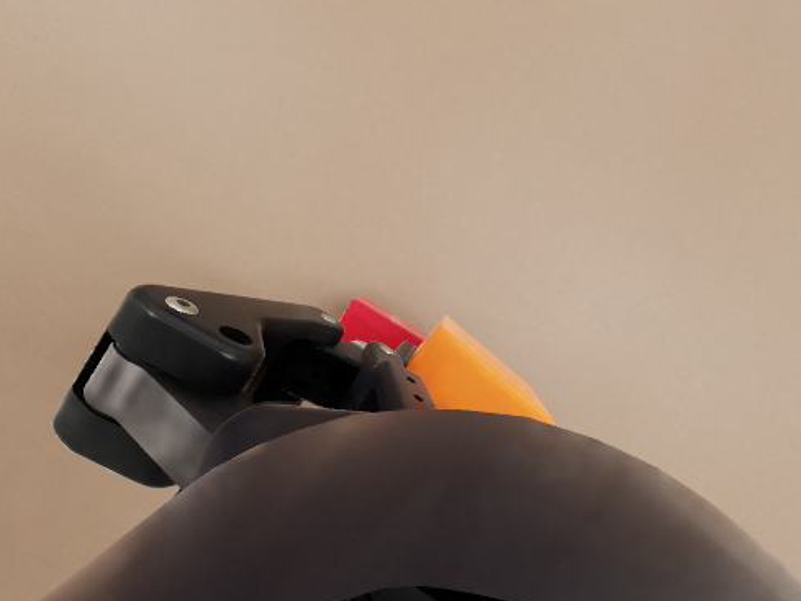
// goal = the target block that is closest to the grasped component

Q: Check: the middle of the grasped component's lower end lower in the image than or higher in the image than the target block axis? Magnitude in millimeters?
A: 9.0 mm lower

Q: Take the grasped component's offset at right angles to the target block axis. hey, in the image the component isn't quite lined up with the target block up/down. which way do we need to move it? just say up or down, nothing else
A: up

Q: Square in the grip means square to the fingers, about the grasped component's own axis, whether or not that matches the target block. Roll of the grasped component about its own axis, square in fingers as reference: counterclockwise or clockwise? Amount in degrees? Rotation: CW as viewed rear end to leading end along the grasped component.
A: 8° clockwise

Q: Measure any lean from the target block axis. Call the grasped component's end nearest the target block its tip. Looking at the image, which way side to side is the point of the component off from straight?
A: Right

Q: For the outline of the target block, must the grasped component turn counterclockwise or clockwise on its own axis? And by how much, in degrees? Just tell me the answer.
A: 8° counterclockwise
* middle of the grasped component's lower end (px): (452, 392)
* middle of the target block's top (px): (370, 370)
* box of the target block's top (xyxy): [295, 297, 443, 442]
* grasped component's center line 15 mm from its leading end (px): (451, 401)
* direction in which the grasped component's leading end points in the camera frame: [0.05, 0.01, 1.00]
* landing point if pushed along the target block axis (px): (449, 387)
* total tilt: 9°
